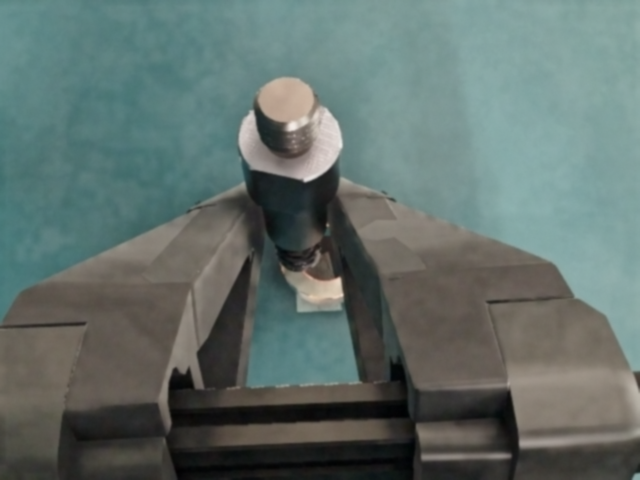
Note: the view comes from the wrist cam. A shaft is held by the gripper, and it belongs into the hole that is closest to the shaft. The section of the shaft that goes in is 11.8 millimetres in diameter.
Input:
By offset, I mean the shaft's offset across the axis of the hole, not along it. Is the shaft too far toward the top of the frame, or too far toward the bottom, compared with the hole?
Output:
Too far toward the bottom
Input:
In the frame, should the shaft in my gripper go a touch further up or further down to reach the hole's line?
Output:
up
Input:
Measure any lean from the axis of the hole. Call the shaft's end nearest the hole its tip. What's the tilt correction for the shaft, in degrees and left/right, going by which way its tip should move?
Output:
2° right
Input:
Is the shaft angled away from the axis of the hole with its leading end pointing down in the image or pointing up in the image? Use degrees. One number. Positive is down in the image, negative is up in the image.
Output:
10
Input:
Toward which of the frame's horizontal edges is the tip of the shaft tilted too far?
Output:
Toward the bottom edge
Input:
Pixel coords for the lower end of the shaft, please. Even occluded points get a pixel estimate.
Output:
[299, 254]
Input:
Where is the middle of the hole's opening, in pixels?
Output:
[325, 253]
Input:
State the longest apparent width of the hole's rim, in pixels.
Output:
57 px
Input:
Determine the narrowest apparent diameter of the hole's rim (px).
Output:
55 px
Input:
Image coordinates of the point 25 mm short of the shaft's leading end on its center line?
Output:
[295, 211]
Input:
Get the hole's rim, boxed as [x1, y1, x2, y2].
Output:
[297, 226, 353, 280]
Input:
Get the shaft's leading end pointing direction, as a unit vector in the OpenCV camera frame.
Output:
[0.00, 0.42, 0.91]
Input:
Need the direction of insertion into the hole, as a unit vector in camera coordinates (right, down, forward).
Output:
[0.05, 0.26, 0.96]
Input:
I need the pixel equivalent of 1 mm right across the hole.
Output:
3.7
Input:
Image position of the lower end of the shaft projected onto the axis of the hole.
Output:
[324, 250]
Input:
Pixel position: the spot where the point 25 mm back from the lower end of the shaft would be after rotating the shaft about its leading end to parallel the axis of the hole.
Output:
[291, 227]
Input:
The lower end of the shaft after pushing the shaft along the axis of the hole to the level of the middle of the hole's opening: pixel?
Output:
[300, 257]
